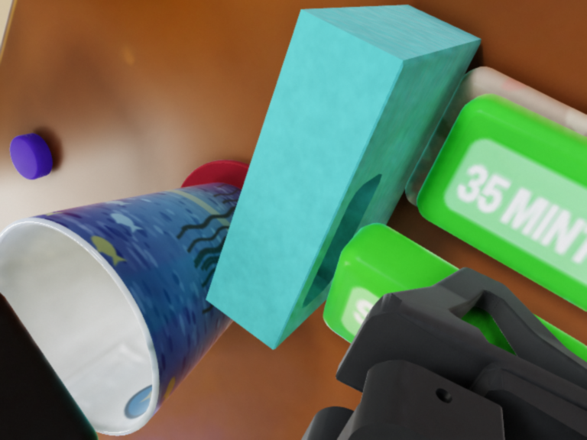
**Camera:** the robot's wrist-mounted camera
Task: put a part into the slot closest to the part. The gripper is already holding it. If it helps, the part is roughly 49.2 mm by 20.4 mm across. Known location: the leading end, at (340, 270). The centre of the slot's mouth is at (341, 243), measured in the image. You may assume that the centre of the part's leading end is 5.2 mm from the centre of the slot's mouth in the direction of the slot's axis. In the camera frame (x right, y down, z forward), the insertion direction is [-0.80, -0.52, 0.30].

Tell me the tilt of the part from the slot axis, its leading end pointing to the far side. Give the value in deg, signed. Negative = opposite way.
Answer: 0

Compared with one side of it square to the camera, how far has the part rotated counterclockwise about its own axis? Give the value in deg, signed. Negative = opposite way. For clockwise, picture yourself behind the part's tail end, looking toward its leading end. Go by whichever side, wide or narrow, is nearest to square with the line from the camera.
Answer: -34

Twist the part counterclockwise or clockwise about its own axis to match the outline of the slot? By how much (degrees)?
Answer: 21° clockwise

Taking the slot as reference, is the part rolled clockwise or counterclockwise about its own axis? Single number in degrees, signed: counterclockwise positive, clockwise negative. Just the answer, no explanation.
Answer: +21
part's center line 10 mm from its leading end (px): (365, 286)
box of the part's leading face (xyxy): [319, 223, 363, 312]
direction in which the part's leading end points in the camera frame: [-0.80, -0.51, 0.30]
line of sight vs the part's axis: 80°
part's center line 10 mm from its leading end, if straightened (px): (365, 286)
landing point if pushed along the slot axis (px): (328, 262)
